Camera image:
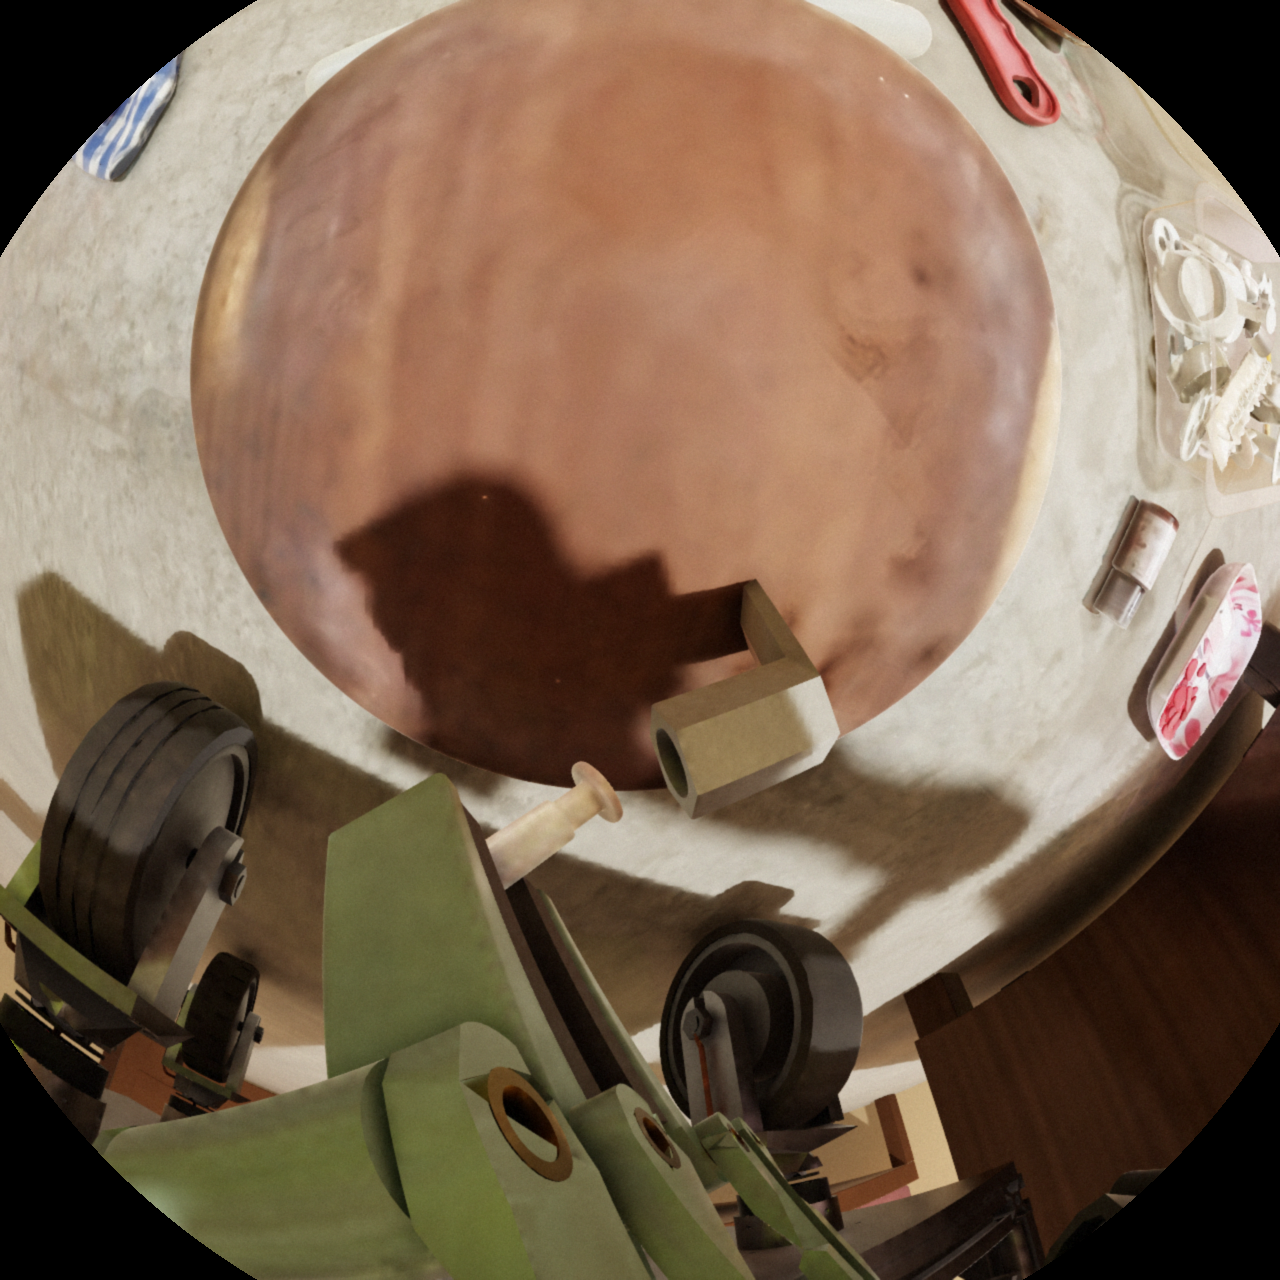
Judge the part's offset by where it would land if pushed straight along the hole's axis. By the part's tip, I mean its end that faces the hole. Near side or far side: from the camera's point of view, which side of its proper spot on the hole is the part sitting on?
Near side
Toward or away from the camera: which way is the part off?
Toward the camera
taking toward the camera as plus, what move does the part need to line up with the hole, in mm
-2.2 mm
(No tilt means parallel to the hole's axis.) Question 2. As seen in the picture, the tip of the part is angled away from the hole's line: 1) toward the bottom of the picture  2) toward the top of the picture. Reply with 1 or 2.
2
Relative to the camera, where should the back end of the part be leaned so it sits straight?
Away from the camera
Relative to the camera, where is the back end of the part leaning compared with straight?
Toward the camera
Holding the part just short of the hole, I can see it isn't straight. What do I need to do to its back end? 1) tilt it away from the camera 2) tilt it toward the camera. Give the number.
1
